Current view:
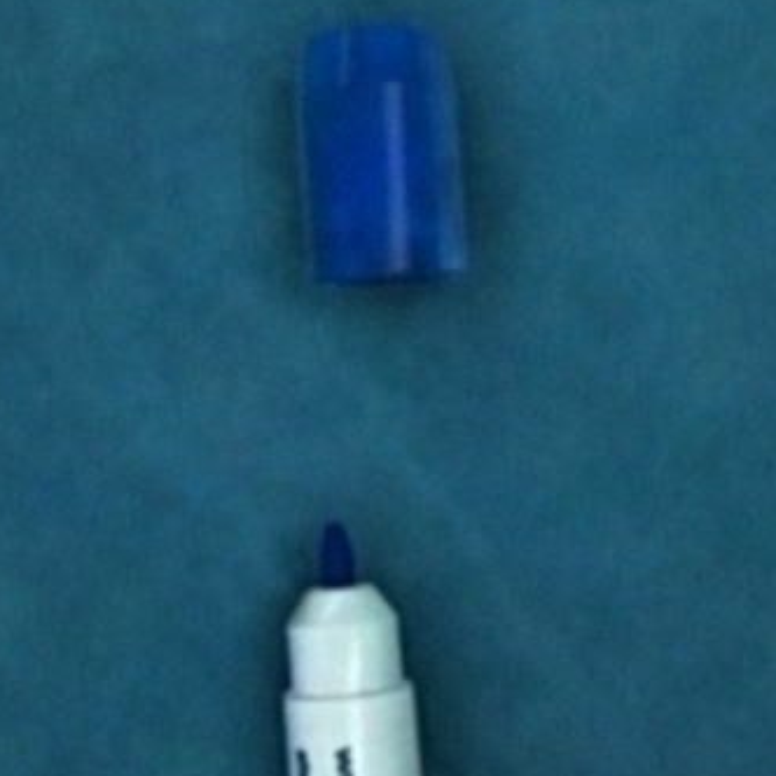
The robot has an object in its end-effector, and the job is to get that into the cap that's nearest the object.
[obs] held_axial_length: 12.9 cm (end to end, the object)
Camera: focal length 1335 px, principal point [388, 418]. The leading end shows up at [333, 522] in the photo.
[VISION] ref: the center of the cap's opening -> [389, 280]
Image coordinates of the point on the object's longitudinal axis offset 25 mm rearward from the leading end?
[351, 728]
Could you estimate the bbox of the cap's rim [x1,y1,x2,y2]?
[332, 275, 445, 286]
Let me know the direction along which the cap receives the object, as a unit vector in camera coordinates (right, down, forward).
[-0.08, -1.00, -0.05]
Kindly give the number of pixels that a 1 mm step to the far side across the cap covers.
0.5
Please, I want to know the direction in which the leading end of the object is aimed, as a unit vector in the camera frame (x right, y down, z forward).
[-0.09, -0.99, 0.06]
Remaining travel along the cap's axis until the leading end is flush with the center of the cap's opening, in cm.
2.88 cm
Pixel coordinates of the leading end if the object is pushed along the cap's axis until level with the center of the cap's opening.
[314, 286]
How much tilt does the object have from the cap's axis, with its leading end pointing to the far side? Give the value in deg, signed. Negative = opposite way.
6
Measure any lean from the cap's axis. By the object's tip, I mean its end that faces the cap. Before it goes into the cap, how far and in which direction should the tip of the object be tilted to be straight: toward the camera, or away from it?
6° toward the camera
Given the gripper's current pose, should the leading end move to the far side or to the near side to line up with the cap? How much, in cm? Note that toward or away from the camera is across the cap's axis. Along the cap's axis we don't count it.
Unclear from this view: probably between 1.50 cm to the near side and 0.50 cm to the far side. I'd look again from closer, or from another side.
